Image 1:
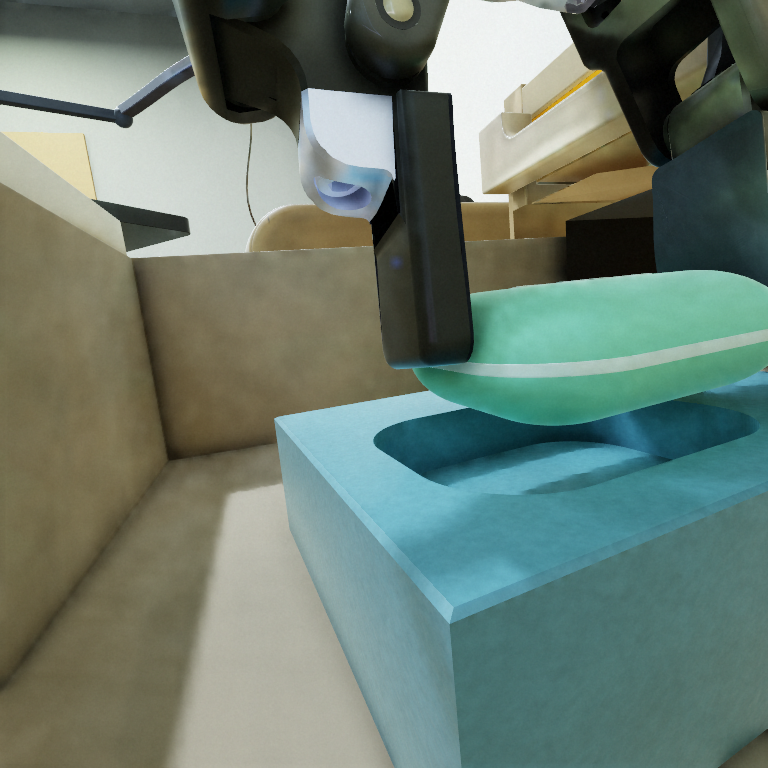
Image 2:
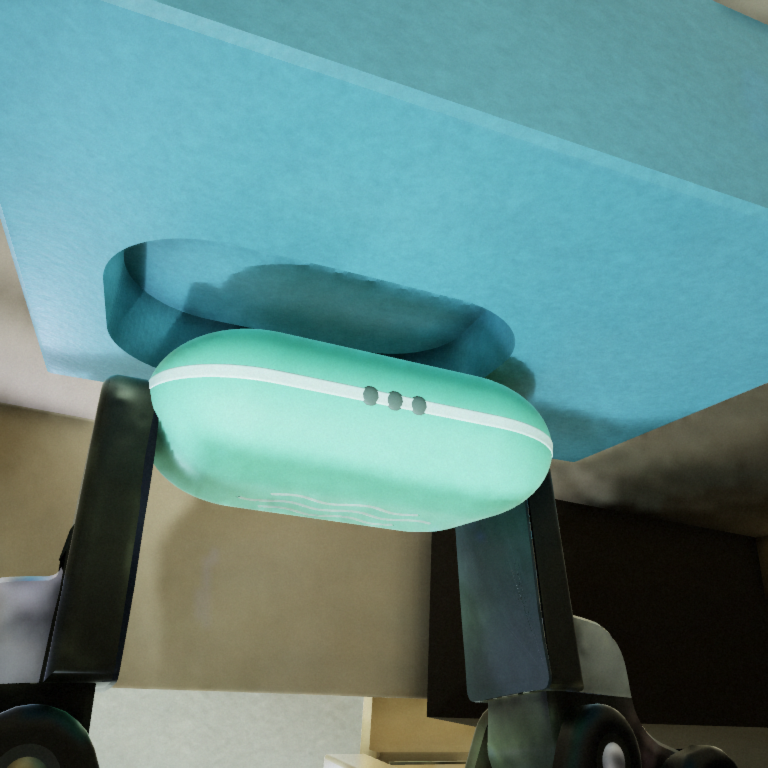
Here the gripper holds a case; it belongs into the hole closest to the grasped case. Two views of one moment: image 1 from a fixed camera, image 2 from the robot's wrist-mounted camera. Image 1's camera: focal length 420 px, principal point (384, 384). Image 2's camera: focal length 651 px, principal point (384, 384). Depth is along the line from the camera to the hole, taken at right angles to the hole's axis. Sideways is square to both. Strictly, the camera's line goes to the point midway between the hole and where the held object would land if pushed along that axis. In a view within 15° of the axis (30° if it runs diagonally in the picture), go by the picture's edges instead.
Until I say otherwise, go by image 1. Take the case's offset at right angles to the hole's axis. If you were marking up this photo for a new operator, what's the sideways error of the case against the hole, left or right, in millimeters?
Right, 6.1 mm
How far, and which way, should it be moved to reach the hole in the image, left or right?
6.1 mm left
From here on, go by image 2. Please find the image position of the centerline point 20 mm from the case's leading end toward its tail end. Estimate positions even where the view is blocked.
(338, 502)
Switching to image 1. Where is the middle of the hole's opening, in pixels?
(548, 425)
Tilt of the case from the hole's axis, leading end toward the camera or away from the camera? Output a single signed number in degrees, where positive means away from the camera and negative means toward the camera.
2
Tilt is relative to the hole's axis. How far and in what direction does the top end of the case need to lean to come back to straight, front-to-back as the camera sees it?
2° away from the camera
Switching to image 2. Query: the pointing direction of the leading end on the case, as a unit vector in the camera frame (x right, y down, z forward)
[0.08, -0.93, 0.37]
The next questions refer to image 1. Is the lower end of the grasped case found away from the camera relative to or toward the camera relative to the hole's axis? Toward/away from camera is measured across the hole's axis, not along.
away
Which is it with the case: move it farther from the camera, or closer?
Move it closer to the camera, 5.0 mm.
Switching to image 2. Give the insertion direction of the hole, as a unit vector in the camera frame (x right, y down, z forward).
[0.06, -0.92, 0.39]
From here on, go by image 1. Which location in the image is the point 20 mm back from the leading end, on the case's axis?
(580, 288)
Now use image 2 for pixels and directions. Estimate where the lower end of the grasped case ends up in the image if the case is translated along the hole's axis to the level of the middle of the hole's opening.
(353, 356)
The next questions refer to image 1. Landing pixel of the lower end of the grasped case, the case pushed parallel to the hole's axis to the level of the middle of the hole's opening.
(582, 418)
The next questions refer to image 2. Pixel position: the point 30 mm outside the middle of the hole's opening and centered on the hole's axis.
(288, 531)
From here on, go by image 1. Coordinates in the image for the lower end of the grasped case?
(582, 395)
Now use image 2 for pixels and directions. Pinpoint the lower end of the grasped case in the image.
(351, 381)
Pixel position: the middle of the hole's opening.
(308, 345)
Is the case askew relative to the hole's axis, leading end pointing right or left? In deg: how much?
right, 1 deg
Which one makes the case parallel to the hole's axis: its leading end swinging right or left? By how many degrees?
left, 1 deg
